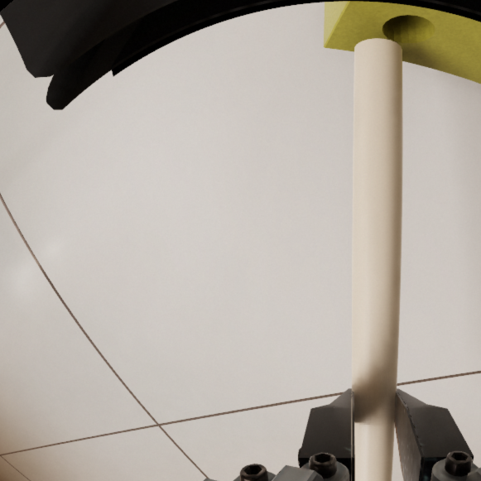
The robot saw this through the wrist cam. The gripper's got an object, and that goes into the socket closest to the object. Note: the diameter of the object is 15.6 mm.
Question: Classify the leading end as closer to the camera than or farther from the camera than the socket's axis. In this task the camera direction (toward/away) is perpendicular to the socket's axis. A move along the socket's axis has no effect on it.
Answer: Farther
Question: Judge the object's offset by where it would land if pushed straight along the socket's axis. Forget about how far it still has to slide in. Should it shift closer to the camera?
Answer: Yes
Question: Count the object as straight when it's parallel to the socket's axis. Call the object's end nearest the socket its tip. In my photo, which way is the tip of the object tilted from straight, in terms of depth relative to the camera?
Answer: Toward the camera
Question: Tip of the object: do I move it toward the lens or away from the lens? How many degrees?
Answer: Away from the lens, 4°
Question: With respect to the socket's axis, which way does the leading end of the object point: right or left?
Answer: Right
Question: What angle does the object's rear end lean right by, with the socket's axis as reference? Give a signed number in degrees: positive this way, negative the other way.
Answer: -2
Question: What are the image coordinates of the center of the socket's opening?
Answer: (408, 29)
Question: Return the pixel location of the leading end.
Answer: (378, 49)
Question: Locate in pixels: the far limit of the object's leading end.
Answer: (379, 60)
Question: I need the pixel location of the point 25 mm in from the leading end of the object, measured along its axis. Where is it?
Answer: (378, 109)
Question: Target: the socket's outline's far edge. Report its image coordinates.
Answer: (408, 43)
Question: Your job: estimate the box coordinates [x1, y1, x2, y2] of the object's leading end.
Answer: [354, 38, 401, 60]
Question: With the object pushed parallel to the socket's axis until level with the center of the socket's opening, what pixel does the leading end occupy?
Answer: (377, 32)
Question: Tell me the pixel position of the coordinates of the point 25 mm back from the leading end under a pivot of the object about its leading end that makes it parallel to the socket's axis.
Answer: (380, 107)
